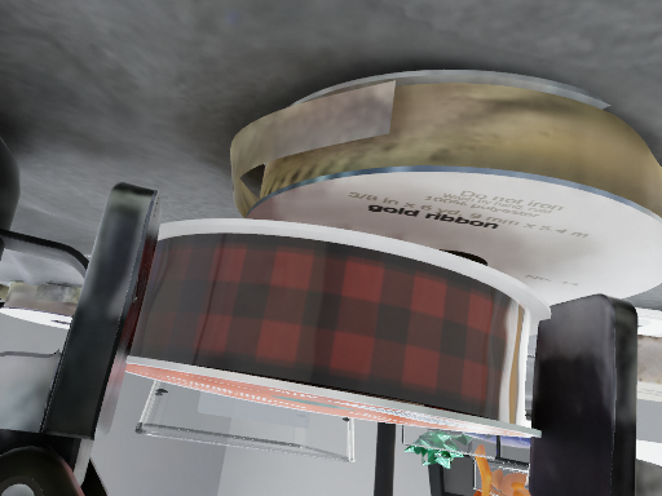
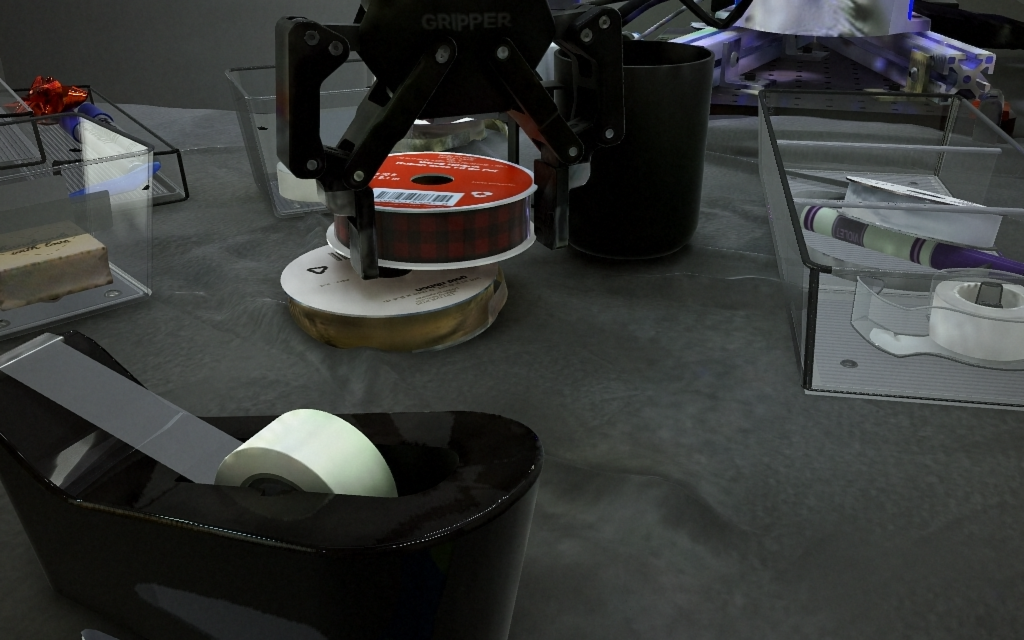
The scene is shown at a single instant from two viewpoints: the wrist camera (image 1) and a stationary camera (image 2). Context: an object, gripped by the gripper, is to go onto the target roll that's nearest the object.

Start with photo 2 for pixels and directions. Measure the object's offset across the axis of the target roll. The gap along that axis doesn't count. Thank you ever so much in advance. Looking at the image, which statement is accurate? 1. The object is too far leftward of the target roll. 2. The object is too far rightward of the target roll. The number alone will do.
2
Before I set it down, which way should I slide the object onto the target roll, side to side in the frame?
Left
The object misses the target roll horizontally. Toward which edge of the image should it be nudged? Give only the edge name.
left
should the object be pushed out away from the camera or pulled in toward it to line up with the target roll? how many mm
pulled in toward the camera, 9.9 mm
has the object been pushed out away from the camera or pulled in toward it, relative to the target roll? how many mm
pushed out away from the camera, 9.9 mm
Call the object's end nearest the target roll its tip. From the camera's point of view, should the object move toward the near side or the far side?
Toward the near side.
